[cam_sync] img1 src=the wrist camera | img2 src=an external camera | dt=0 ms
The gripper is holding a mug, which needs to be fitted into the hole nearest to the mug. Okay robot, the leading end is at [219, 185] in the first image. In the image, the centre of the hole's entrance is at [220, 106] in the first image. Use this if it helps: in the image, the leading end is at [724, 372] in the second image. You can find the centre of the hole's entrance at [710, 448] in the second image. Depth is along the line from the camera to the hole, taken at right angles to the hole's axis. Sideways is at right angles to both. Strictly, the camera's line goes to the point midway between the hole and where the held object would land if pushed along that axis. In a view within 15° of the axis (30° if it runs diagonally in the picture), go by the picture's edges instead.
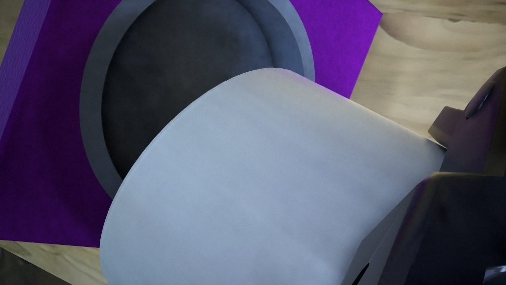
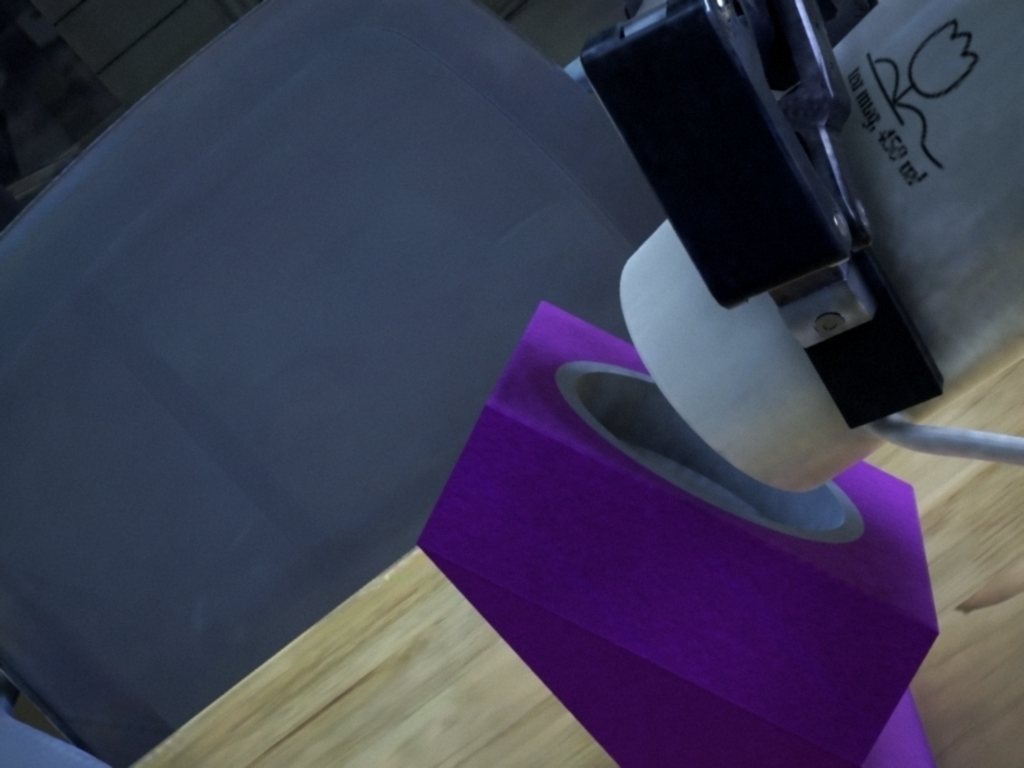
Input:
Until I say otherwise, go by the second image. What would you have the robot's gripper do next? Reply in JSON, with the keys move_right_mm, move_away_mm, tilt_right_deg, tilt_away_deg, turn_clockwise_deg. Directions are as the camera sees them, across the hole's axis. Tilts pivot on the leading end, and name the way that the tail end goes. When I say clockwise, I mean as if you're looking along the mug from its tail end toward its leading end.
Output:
{"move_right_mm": 5.6, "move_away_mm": 20.0, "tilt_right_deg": -21, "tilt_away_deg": 13, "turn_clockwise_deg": 0}
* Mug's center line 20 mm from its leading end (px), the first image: [276, 236]
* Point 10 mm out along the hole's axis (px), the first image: [238, 113]
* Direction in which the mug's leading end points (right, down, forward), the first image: [-0.70, -0.54, 0.46]
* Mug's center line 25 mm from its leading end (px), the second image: [802, 307]
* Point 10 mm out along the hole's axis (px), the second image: [729, 413]
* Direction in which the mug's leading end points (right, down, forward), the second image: [-0.66, 0.58, 0.48]
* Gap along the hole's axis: 23 mm
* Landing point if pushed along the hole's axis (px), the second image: [678, 457]
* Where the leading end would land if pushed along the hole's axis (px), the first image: [178, 159]

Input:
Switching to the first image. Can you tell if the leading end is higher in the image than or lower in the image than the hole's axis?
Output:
Lower

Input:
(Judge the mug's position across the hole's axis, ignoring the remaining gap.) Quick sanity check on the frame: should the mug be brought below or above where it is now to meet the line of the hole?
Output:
Above
